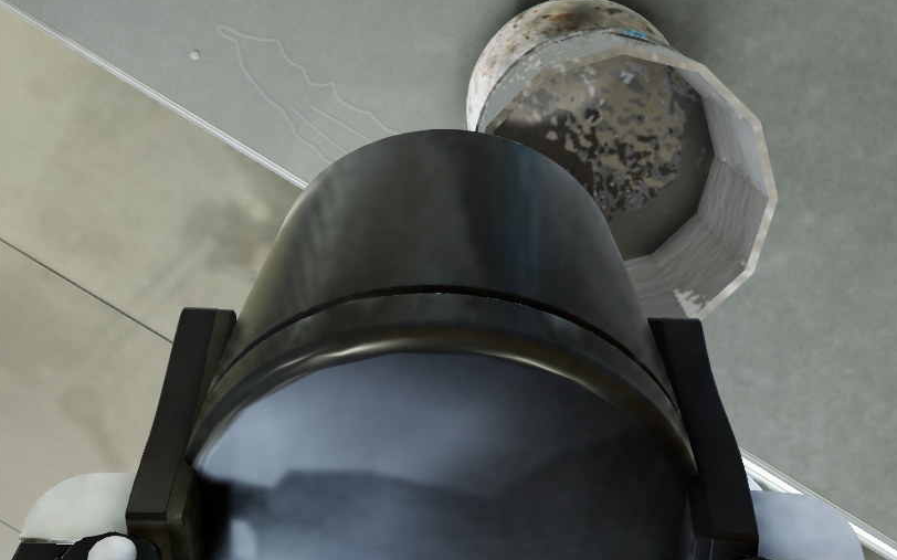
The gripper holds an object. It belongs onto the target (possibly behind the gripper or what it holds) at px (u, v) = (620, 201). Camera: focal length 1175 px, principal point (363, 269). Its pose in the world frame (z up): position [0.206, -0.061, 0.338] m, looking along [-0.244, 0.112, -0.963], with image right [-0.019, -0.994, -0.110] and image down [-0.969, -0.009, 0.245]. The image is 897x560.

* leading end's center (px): (443, 275)
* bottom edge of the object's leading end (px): (441, 403)
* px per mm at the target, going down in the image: 6.1
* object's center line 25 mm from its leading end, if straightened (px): (435, 324)
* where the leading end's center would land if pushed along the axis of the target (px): (449, 242)
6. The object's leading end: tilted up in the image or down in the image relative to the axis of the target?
up
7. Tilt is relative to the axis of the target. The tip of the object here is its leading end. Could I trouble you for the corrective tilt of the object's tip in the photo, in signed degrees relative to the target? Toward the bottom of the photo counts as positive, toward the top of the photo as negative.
+21°
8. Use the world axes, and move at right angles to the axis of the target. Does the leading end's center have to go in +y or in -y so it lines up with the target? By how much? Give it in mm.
28 mm -y
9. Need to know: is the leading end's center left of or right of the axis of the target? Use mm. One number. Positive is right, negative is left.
-28
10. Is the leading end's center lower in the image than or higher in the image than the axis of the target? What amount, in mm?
7 mm lower
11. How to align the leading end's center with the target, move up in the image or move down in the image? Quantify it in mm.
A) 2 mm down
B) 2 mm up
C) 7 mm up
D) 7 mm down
C
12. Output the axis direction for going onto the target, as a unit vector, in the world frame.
[0.00, 0.00, -1.00]
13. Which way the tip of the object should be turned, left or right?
It should be turned to the right.
